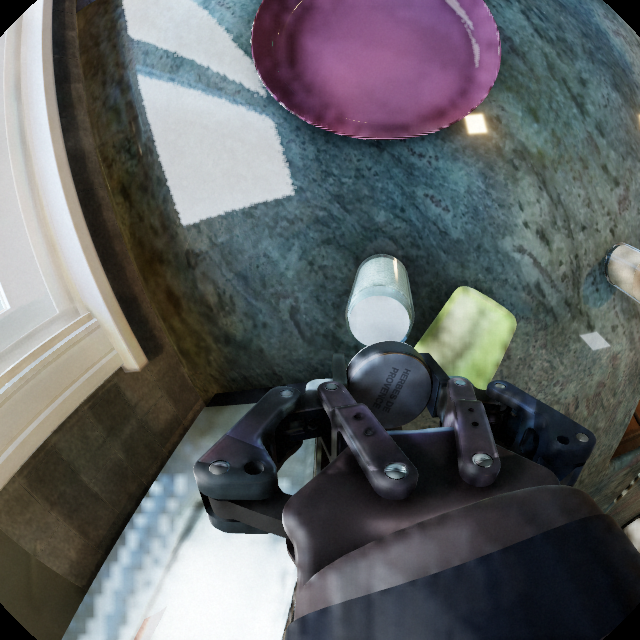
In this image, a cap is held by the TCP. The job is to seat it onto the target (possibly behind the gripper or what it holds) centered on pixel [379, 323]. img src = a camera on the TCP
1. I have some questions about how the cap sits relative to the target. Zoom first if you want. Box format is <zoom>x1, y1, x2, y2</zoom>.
<zoom>310, 250, 500, 440</zoom>
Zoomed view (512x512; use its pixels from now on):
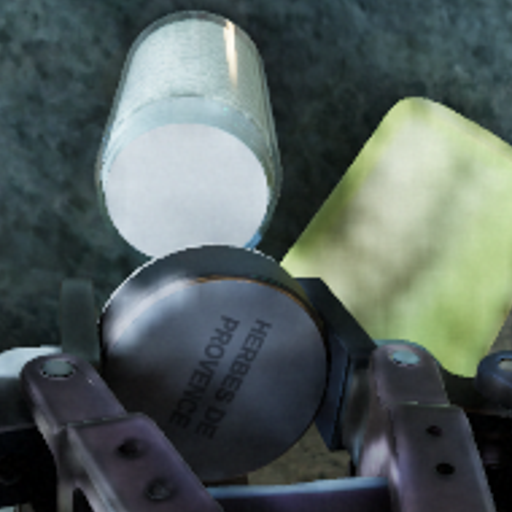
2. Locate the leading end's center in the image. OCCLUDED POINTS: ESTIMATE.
(204,350)
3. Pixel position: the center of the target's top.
(186,199)
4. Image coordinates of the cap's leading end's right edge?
(314,345)
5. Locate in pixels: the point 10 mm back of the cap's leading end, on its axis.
(212,374)
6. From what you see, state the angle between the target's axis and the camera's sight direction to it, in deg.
28
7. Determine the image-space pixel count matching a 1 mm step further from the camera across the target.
4.0
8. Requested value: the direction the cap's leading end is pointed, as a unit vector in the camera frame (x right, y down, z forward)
[0.05, -0.27, 0.96]
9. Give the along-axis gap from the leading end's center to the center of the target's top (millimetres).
34
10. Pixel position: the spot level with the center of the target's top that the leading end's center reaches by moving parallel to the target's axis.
(207,258)
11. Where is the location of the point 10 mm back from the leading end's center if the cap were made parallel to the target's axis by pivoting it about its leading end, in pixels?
(203,383)
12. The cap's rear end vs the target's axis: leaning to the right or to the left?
Right
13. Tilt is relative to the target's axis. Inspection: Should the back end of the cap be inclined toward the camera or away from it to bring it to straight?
The back end should be inclined 12° away from the camera.
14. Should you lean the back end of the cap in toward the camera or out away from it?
away
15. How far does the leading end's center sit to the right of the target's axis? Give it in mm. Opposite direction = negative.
5
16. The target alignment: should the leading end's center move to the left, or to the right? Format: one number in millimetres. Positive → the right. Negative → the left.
-5
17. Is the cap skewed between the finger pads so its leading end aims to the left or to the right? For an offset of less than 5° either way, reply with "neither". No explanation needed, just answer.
neither
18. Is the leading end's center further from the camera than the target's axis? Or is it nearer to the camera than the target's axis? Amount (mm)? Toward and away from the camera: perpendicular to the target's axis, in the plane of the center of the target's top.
15 mm further
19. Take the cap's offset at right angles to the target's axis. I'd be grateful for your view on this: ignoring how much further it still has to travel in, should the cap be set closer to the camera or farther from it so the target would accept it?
closer
